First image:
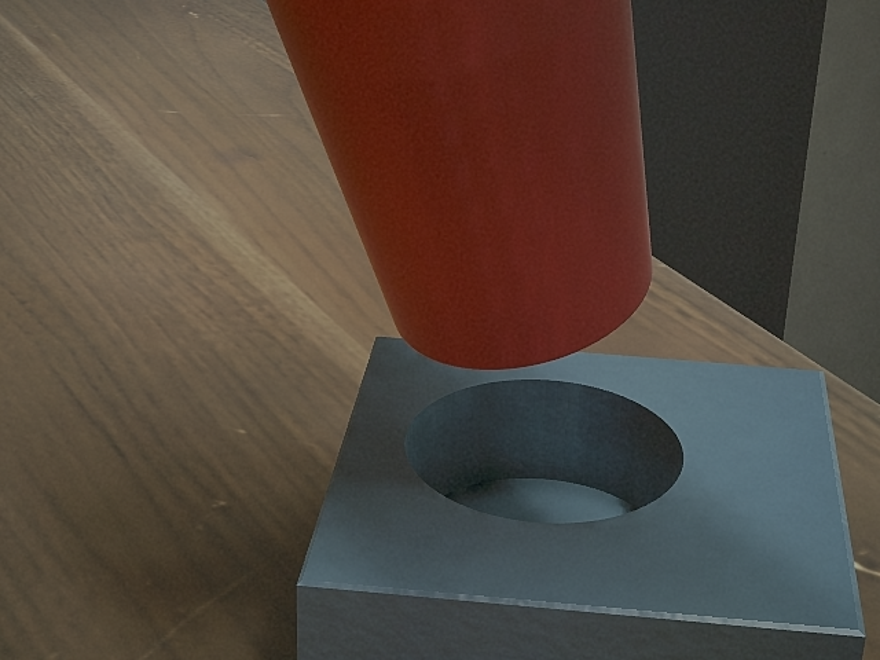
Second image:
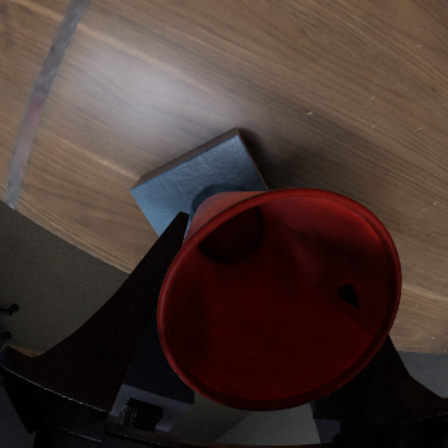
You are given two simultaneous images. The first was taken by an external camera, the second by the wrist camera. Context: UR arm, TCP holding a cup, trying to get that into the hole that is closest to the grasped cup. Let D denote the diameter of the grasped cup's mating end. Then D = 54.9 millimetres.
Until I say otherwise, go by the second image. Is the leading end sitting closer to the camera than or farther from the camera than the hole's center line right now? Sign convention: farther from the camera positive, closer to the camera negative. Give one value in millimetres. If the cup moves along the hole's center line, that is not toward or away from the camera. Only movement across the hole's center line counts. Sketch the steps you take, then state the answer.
The second image: leading end at [228, 227], hole at [224, 215]
The first image: leading end at [521, 289], hole at [543, 446]
Let g be the gap along the axis, d the offset away from the second image's camera, and s the offset to the right in the second image
s ≈ 2.9 mm
In the second image it looks 8.6 mm out along the axis: 0.41 g + 0.91 d - 0.01 s = 8.6
In the first image it looks 29.9 mm out along the axis: 0.86 g + 0.45 d + 0.24 s = 29.9
Solving: g = 37.9 mm, d = -7.6 mm
Answer: -7.6

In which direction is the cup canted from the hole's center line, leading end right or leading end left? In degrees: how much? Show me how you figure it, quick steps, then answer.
Leading end at [228, 227]
50 mm back along its center line: [240, 244]
If it were straight, that would be at [229, 266]
The difference has a component of 11.1 px right
At about 1.83 px/mm, that's 11.1 / 1.83 = 6.1 mm
Its rear end leans asin(6.1 / 50) = 7° that way, so its leading end points left
Answer: 7° left

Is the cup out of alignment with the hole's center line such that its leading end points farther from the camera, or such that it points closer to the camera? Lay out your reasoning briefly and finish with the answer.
Leading end at [228, 227]
50 mm back along its center line: [240, 244]
If it were straight, that would be at [229, 266]
The difference has a component of 19.4 px closer to the camera
At about 1.51 px/mm, that's 19.4 / 1.51 = 12.8 mm
Its rear end leans asin(12.8 / 50) = 15° that way, so its leading end points farther from the camera
Answer: farther

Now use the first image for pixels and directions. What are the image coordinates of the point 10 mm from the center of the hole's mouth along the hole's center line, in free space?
[546, 404]

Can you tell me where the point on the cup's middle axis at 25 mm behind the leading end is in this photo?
[496, 181]

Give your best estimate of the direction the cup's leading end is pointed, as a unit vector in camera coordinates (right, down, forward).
[0.21, 0.79, 0.57]

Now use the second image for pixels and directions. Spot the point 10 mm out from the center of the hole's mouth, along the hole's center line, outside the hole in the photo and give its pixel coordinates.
[224, 220]

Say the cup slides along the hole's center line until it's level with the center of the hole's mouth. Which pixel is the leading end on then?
[227, 206]

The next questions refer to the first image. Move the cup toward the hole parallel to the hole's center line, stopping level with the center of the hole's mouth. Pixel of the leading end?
[512, 457]

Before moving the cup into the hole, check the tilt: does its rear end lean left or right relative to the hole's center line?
left
